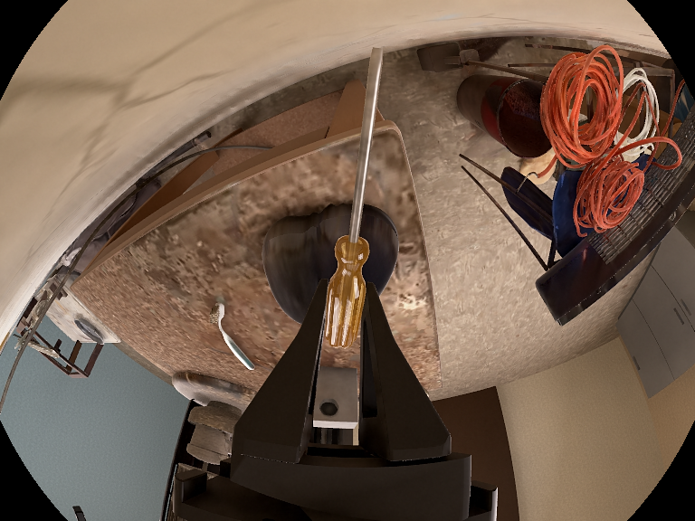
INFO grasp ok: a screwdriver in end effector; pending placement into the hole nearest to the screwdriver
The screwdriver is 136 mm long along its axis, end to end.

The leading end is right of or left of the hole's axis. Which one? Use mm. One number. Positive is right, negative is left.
0

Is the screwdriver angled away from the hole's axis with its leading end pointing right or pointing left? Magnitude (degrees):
Right, 1 degree
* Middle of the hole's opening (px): [329, 406]
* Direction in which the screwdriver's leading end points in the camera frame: [-0.09, 0.79, 0.61]
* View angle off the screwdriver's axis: 35 degrees
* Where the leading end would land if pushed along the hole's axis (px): [328, 408]
